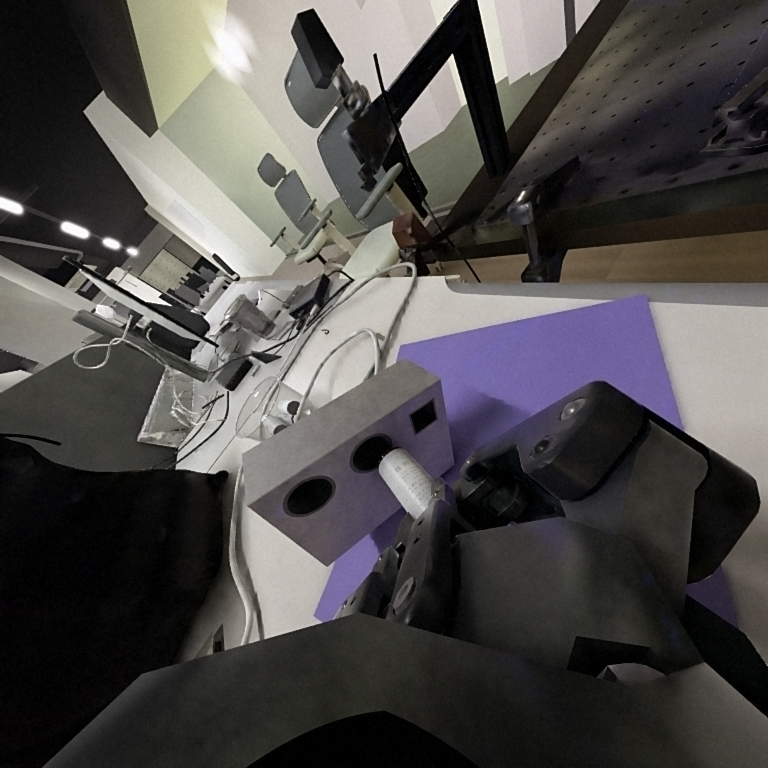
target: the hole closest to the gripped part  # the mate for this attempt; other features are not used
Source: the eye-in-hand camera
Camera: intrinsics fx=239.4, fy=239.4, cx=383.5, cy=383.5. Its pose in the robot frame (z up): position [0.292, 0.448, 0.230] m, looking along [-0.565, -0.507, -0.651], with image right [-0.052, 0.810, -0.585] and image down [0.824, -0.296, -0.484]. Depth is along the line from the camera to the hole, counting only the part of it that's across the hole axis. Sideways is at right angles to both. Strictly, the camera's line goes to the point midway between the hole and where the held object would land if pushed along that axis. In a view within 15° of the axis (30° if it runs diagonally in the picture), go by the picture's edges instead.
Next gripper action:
Shift the gripped part 8 mm left and 11 mm towards the camera. Then push it straight in.
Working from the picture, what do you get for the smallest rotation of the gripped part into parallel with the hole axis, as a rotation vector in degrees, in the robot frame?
[0, 0, 0]
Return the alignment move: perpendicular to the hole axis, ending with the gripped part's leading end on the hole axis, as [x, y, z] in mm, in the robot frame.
[3.0, -3.2, 12.9]
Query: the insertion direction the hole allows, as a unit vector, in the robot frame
[-0.74, -0.68, 0.00]
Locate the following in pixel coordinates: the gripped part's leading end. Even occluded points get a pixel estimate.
(390, 459)
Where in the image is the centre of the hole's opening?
(371, 453)
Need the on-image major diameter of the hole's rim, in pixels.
42 px
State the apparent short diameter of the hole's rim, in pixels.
27 px
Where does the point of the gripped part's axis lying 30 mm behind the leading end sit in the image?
(417, 491)
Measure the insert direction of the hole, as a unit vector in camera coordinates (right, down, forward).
[-0.51, -0.41, 0.76]
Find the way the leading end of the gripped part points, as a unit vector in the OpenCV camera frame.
[-0.51, -0.40, 0.76]
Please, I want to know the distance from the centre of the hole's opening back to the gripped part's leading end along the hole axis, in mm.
6 mm
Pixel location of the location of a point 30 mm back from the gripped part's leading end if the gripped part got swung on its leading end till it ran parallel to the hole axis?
(417, 491)
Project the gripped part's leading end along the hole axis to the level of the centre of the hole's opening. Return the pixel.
(386, 454)
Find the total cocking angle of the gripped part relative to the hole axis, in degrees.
0.3 degrees
